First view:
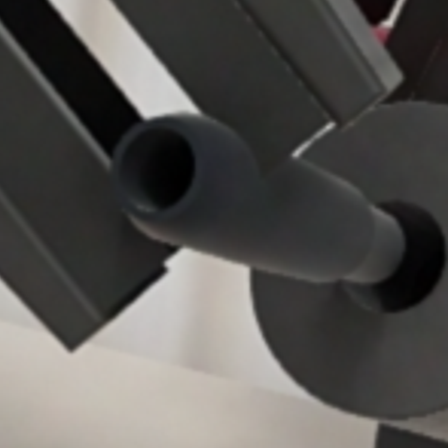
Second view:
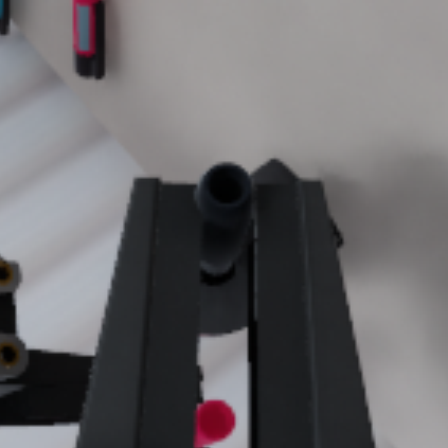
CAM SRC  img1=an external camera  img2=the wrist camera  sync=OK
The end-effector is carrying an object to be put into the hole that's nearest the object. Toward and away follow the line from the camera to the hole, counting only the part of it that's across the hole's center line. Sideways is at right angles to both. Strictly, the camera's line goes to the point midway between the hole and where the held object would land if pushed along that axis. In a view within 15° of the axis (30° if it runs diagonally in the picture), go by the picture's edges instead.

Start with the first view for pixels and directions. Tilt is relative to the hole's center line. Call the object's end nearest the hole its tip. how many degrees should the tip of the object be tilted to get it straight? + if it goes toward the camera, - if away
+6°
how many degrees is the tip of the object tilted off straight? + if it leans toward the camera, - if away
-6°
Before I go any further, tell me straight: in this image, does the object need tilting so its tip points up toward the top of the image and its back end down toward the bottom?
No
